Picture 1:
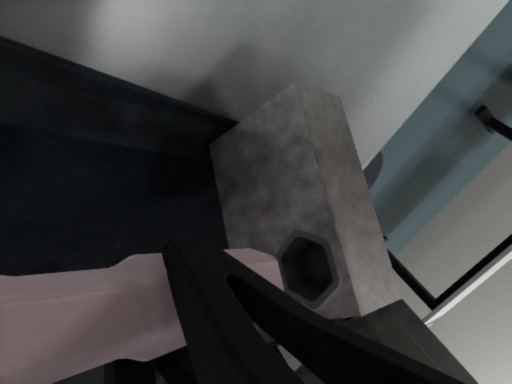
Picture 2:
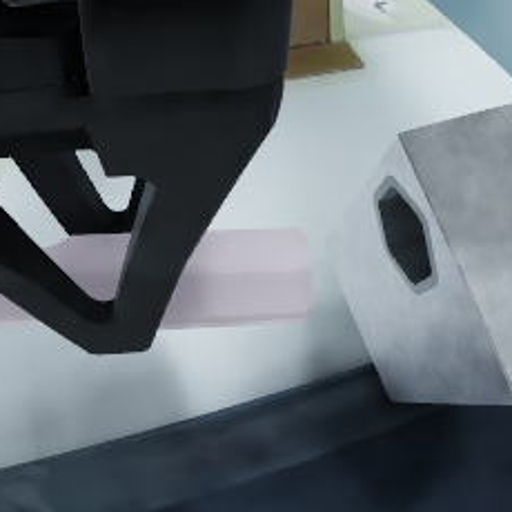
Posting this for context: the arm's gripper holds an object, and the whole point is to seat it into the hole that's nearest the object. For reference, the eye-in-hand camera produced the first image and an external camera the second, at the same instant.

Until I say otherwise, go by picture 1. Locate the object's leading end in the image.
(256, 280)
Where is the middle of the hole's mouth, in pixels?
(305, 268)
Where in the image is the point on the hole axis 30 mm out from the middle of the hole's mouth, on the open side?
(249, 280)
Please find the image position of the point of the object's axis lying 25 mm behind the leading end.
(215, 289)
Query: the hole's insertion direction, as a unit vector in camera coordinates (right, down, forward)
[0.73, 0.01, 0.69]
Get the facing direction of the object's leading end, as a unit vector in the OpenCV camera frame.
[0.48, 0.11, 0.87]
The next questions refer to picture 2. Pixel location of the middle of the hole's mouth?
(403, 236)
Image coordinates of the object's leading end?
(305, 275)
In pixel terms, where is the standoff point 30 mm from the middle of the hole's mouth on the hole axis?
(290, 279)
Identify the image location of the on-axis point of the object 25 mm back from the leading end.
(197, 280)
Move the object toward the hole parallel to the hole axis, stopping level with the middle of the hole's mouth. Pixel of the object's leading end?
(404, 238)
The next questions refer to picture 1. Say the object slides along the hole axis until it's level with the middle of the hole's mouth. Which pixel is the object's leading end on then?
(304, 269)
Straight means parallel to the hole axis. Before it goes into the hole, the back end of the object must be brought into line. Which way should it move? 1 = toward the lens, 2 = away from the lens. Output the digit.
2
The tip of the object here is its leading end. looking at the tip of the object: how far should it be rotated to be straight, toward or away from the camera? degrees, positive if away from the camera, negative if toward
-18.3°
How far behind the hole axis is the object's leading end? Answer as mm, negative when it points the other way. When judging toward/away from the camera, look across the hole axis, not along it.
0.5
